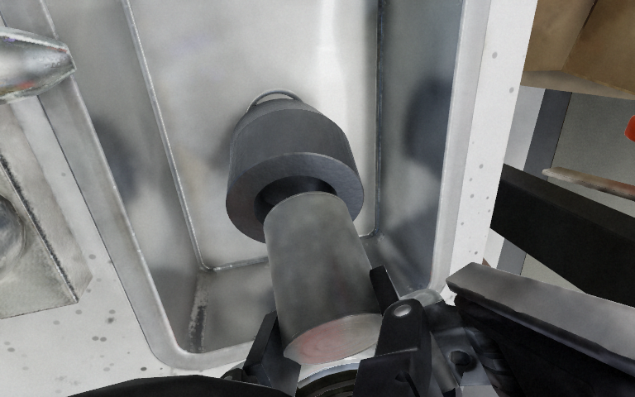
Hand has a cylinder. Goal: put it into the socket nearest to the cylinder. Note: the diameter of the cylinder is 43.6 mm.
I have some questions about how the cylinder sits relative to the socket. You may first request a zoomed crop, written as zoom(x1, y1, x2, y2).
zoom(210, 107, 500, 397)
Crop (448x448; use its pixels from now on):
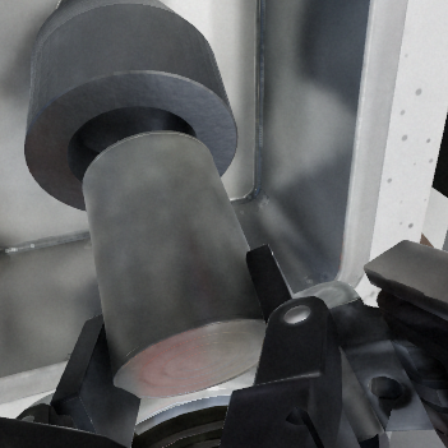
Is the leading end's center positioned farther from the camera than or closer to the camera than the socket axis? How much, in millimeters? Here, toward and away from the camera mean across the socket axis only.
Closer, 3 mm
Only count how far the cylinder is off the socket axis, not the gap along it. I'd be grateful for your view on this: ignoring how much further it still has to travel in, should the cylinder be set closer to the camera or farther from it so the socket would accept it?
farther
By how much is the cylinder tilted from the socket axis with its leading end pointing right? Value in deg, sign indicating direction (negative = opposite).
-7
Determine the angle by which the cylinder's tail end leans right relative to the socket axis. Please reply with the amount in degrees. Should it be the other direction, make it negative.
+7
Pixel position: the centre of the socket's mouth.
(134, 155)
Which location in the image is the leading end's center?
(149, 178)
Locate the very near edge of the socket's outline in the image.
(127, 106)
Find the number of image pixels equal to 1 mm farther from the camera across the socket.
1.9
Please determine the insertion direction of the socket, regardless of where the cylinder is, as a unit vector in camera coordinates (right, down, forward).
[-0.12, -0.72, 0.68]
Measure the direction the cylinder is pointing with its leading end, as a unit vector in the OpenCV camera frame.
[-0.24, -0.70, 0.68]
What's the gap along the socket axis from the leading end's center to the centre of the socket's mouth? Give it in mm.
13 mm
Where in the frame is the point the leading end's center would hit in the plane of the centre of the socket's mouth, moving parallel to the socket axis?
(145, 148)
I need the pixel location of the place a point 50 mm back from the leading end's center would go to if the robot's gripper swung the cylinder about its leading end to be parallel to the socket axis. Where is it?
(168, 328)
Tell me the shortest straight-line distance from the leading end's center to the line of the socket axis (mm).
5 mm
